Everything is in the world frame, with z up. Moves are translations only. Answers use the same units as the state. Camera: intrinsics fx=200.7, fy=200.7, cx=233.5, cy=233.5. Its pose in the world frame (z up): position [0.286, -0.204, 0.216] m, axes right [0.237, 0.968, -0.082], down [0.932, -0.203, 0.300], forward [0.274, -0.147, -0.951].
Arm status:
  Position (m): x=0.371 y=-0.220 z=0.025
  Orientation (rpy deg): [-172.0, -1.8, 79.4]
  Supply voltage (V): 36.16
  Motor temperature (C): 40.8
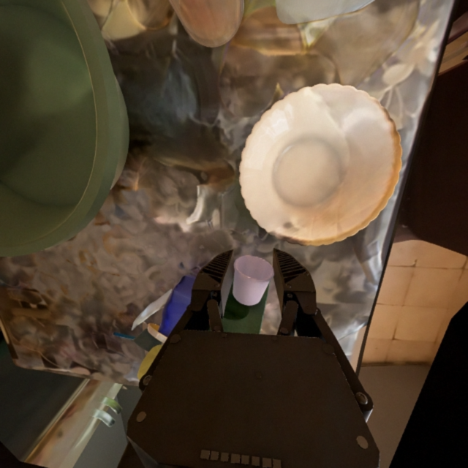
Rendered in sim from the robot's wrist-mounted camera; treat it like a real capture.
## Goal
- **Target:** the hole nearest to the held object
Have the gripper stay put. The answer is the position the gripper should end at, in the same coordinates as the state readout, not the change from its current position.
x=0.371 y=-0.220 z=0.025
